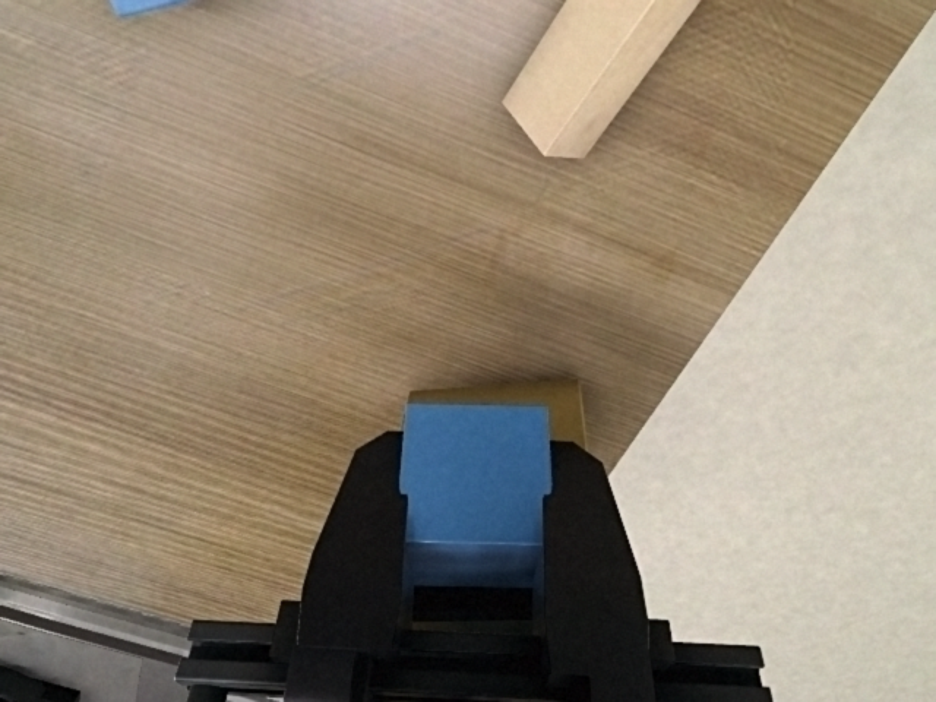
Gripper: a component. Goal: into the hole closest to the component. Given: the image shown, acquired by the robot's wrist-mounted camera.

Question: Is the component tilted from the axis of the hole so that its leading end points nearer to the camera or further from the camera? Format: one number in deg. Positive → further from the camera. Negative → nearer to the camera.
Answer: 24
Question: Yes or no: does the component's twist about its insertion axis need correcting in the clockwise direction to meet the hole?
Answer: Yes
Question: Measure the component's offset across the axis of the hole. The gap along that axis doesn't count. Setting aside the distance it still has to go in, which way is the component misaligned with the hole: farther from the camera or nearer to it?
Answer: Nearer
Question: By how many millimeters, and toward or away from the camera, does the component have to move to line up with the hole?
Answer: 1.1 mm away from the camera.
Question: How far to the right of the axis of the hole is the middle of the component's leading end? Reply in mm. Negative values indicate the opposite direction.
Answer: 3.5
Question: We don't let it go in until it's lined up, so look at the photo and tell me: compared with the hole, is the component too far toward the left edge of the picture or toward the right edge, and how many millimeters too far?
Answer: Toward the right edge, 3.5 mm
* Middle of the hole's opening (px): (465, 550)
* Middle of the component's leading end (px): (474, 522)
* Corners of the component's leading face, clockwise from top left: (415, 463), (535, 465), (540, 588), (406, 585)
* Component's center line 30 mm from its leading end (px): (475, 469)
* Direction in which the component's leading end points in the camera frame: [0.00, 0.57, 0.82]
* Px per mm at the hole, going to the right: 4.1
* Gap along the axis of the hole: 9.7 mm
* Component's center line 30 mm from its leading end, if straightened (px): (454, 423)
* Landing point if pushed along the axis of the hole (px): (480, 550)
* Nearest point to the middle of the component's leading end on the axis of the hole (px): (459, 522)
